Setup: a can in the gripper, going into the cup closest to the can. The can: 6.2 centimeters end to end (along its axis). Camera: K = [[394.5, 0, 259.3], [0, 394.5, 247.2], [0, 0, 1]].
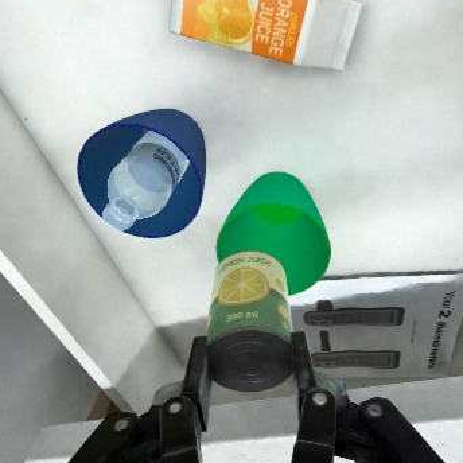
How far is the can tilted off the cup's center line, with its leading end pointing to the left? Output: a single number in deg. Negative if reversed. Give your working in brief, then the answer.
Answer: Leading end at (249, 278)
50 mm back along its center line: (249, 343)
If it were straight, that would be at (239, 344)
The difference has a component of 10.5 px to the right
At about 2.07 px/mm, that's 10.5 / 2.07 = 5.1 mm
Its back end leans asin(5.1 / 50) = 6° that way, so its leading end points to the left
Final answer: +6

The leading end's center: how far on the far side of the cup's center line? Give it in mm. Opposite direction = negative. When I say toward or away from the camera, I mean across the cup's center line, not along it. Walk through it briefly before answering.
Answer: Leading end at (249, 278), cup at (272, 254)
Gap along the axis ≈ 37.1 mm
Pushed straight in, it lands at (255, 243)
Its miss has a component of 9.2 px nearer to the camera
Scale that way ≈ 1.22 px/mm
Offset = 9.2 / 1.22 = 7.5 mm
Final answer: -7.5

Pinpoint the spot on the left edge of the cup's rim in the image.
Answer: (217, 247)

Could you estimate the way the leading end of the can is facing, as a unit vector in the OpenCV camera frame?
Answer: [-0.02, -0.56, 0.83]

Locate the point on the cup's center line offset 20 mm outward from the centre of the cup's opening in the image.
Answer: (271, 273)

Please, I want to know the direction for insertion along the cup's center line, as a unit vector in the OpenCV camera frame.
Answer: [0.08, -0.57, 0.82]
